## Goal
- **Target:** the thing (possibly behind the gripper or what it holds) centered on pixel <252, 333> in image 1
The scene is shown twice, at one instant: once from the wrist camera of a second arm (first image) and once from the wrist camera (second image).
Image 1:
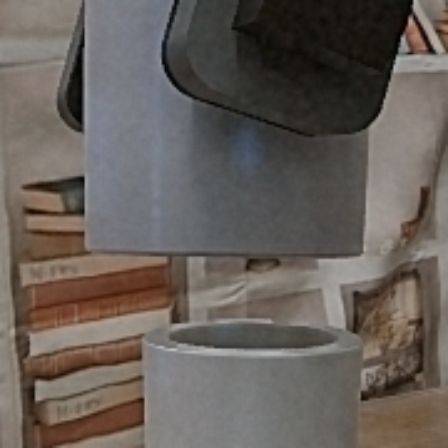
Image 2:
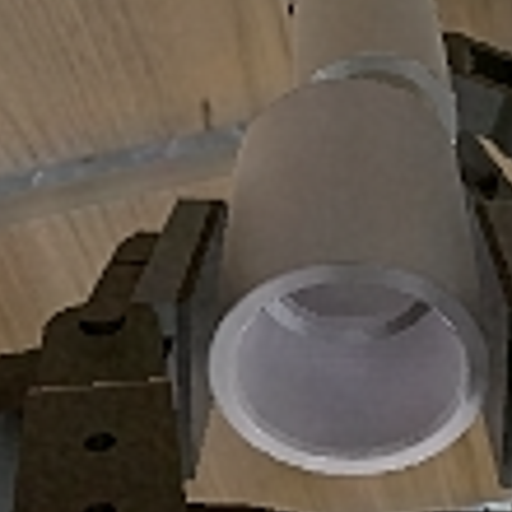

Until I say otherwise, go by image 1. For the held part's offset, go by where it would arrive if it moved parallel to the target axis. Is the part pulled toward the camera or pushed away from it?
pushed

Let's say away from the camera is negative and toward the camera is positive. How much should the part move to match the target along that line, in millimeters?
+3.3 mm

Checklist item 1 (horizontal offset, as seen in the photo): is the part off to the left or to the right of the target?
Left

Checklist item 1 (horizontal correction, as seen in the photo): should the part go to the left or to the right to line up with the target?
Right
